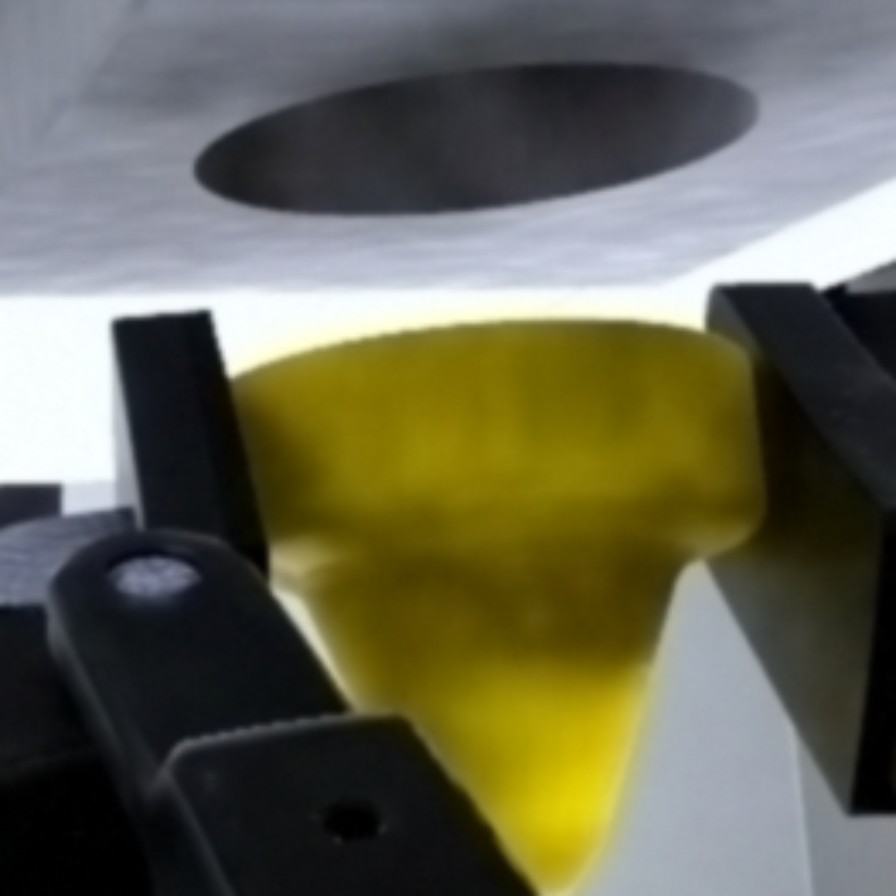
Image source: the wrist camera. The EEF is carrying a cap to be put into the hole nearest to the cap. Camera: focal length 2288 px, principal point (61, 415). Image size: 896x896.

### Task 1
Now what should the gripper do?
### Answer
Tilt the cap's tail end 5° away from the camera, pivoting on its leading end. Move the cap 0.2 cm right. Then slide it straight in.
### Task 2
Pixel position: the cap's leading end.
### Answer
(469, 390)
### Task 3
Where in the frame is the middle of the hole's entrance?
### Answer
(471, 148)
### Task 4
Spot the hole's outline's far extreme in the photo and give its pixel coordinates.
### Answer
(476, 210)
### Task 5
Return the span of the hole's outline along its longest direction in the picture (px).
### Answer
569 px
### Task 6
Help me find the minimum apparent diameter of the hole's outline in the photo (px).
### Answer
140 px
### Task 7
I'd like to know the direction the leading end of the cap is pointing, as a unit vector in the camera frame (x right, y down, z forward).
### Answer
[-0.05, -0.97, 0.23]
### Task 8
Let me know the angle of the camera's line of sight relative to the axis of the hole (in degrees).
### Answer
76°
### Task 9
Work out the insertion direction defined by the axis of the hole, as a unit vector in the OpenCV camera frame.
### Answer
[-0.06, -0.99, 0.15]
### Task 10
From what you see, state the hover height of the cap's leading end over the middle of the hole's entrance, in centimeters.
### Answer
1.7 cm
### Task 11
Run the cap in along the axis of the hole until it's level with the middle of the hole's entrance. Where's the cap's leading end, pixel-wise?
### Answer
(448, 152)
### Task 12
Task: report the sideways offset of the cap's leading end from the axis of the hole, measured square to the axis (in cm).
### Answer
0.2 cm
